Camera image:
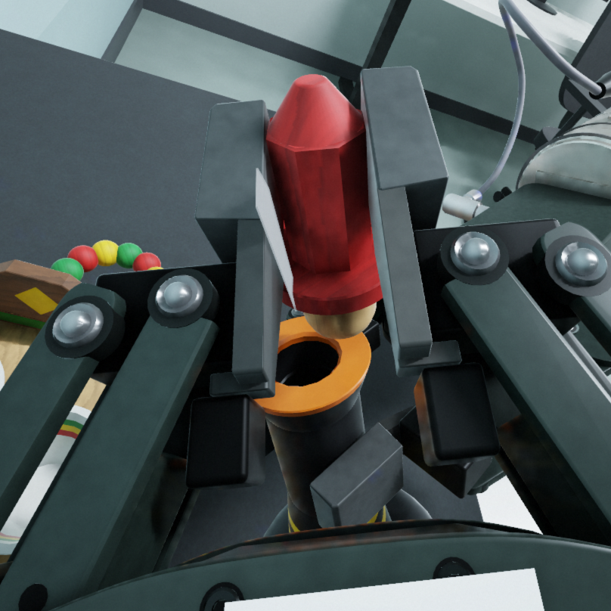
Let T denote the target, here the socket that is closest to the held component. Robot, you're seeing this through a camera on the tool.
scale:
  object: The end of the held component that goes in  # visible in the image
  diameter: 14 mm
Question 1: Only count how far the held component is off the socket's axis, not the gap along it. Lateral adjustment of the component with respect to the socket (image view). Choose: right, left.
Left
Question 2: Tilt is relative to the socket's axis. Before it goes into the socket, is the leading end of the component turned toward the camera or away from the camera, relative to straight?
away
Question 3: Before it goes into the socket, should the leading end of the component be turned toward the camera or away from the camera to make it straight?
toward
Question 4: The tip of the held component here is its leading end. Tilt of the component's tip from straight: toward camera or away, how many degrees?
Away, 13°
